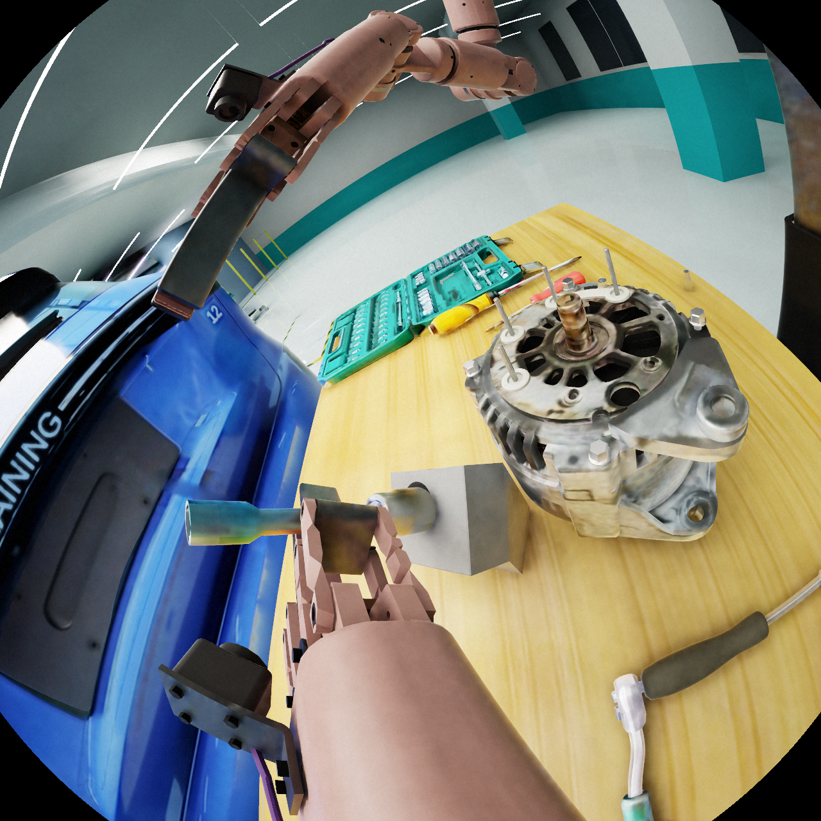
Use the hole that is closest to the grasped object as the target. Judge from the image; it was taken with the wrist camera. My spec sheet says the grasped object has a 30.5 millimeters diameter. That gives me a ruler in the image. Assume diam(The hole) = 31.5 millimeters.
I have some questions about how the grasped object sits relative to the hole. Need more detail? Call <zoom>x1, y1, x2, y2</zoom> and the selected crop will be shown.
<zoom>230, 440, 470, 680</zoom>
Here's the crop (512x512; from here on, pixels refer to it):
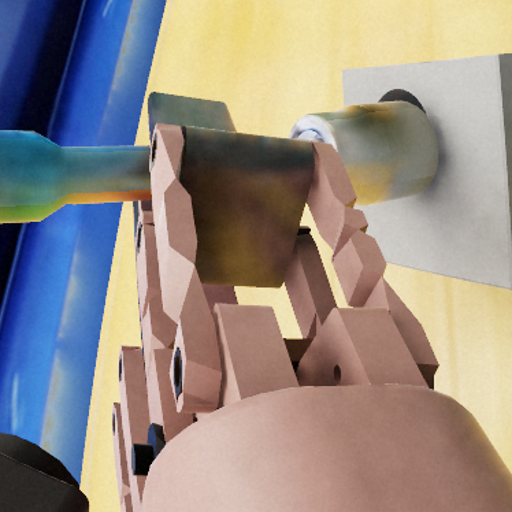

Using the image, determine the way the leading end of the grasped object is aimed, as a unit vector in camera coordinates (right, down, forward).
[0.75, 0.08, 0.65]

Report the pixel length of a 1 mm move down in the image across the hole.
3.1

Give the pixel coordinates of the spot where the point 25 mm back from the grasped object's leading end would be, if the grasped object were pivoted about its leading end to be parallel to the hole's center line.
x=338, y=157

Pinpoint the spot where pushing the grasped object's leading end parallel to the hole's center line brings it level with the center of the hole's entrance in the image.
x=414, y=147

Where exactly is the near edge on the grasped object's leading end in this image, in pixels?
x=439, y=143

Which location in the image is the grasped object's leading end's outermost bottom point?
x=411, y=196

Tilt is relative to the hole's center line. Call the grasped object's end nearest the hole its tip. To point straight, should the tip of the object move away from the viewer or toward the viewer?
toward

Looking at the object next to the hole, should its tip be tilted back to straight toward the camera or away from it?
Its tip should be tilted back toward the camera.

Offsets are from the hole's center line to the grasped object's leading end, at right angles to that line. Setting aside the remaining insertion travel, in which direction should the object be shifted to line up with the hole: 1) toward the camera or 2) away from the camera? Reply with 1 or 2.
2

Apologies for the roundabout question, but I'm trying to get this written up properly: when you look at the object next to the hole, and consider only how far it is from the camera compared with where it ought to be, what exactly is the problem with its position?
It's too close to the camera

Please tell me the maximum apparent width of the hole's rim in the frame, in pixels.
96

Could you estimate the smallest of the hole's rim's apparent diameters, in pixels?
60

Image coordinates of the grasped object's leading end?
x=405, y=148

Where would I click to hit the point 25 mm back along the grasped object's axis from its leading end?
x=342, y=157

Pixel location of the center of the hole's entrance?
x=400, y=136

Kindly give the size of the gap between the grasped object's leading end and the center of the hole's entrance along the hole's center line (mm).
3.7
